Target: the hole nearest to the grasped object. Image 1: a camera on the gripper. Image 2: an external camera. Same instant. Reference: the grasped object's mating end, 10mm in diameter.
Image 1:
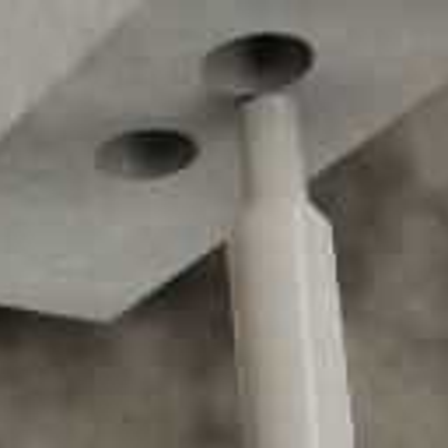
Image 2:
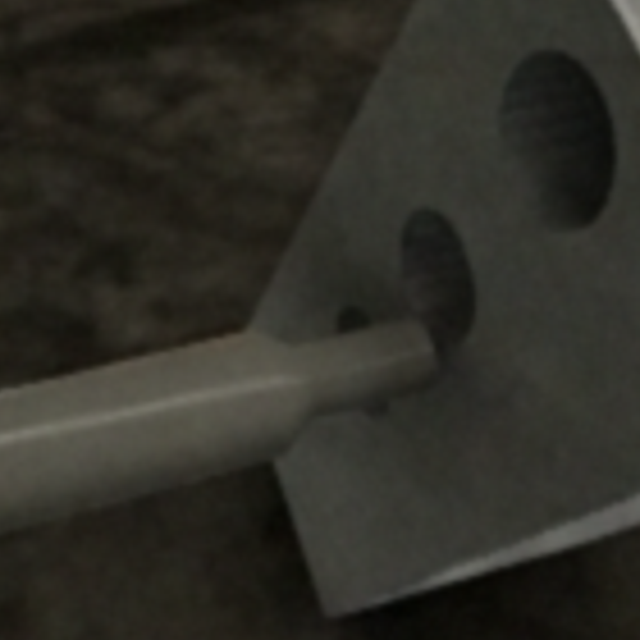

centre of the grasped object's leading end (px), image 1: (266, 110)
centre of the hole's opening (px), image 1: (255, 64)
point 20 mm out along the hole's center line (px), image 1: (276, 257)
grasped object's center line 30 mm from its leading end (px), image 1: (294, 398)
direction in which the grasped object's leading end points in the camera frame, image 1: [-0.05, -0.97, 0.23]
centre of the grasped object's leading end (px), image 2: (418, 354)
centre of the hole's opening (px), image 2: (435, 277)
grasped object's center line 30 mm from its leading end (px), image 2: (51, 448)
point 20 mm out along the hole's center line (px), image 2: (190, 334)
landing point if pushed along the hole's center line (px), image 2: (436, 349)
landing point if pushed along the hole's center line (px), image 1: (265, 96)
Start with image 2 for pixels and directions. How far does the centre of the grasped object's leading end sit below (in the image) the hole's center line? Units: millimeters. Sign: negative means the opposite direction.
6
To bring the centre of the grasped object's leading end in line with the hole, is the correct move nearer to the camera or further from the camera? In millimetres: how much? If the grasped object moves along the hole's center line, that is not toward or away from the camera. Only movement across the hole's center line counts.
nearer, 3 mm
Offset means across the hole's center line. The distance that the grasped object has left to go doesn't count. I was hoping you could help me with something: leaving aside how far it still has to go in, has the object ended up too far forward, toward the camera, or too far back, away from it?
back
